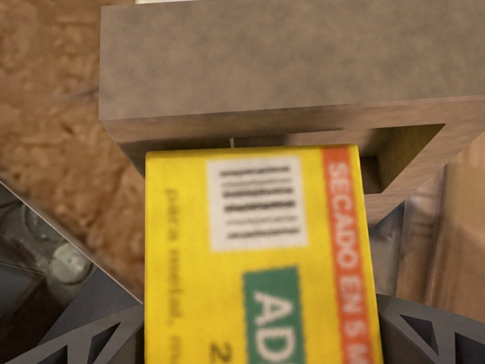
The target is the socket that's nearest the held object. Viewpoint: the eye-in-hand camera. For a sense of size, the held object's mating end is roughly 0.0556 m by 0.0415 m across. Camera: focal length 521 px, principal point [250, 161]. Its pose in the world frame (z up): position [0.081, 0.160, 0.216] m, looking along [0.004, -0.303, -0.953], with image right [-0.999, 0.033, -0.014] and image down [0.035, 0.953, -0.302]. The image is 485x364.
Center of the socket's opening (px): [321, 171]
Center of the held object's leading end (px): [250, 180]
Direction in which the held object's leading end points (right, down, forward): [-0.07, -0.95, 0.30]
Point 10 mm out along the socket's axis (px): [325, 210]
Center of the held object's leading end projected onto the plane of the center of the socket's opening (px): [250, 172]
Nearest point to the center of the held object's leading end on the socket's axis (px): [322, 179]
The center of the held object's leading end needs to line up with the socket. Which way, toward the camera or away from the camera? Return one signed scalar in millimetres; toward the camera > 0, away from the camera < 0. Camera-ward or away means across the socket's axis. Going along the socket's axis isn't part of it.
-4.8
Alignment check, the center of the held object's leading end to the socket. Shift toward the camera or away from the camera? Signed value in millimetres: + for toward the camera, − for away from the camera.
-4.8
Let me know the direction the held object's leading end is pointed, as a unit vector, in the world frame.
[0.04, -1.00, 0.00]
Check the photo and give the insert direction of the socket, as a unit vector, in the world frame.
[0.03, -1.00, 0.00]
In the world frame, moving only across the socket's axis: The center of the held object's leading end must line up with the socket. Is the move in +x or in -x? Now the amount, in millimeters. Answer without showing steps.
18.0 mm -x
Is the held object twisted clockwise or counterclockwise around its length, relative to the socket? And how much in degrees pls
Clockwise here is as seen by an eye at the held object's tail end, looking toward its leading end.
1 deg clockwise
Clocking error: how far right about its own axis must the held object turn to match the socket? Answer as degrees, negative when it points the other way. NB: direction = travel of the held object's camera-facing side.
-1
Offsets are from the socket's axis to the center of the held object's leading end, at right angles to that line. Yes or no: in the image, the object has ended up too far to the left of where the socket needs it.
Yes
